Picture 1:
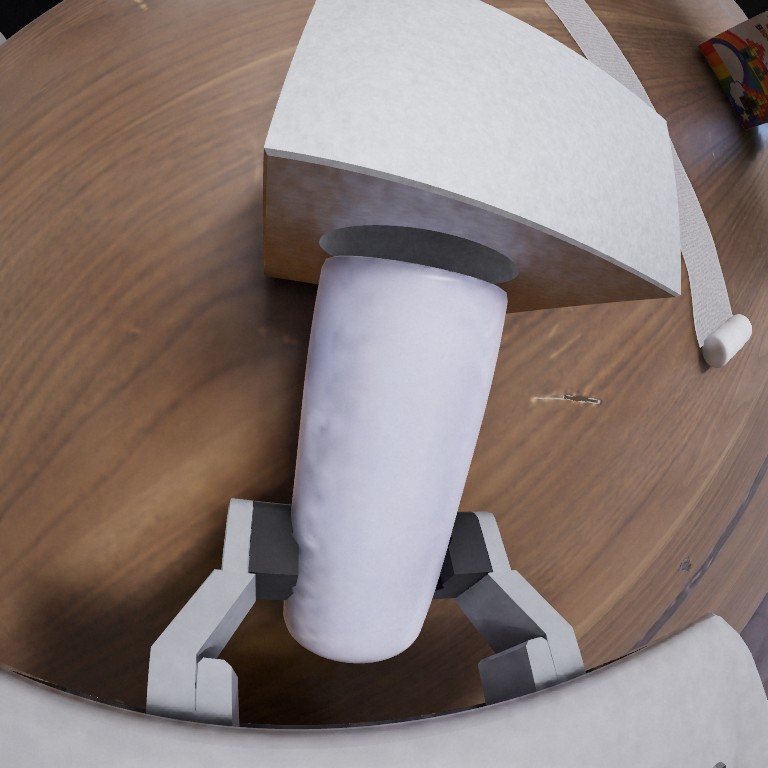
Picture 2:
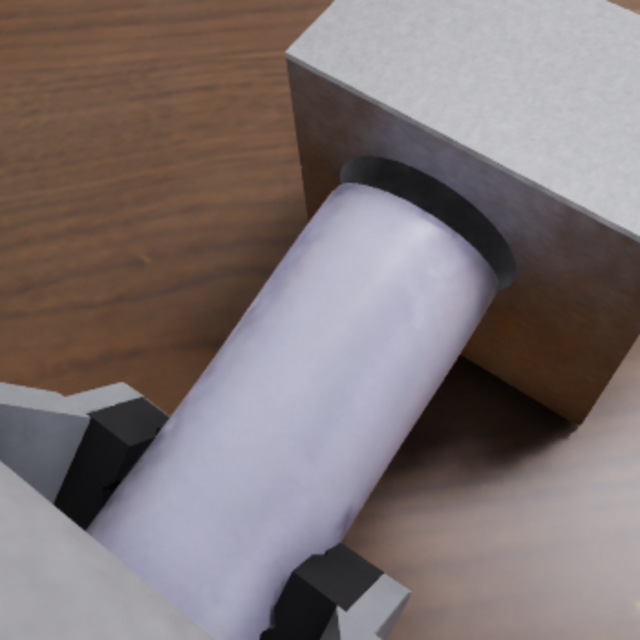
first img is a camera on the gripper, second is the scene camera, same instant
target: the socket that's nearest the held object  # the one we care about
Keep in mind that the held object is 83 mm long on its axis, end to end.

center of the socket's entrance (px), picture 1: (420, 259)
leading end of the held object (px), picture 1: (418, 273)
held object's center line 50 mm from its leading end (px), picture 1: (373, 516)
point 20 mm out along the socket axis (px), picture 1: (405, 366)
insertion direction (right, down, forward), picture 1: [0.14, -0.99, -0.05]
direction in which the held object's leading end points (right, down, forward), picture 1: [0.17, -0.97, -0.19]
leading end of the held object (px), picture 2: (416, 236)
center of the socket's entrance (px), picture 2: (424, 225)
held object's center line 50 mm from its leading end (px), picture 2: (254, 477)
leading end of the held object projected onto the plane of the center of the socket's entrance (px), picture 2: (424, 226)
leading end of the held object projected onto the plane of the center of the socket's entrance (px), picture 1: (420, 259)
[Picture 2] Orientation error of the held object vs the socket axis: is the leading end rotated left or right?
left
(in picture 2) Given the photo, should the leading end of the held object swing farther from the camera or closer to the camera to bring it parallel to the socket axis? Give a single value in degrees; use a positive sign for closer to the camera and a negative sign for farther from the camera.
-8
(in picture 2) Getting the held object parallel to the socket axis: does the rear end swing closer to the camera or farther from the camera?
closer
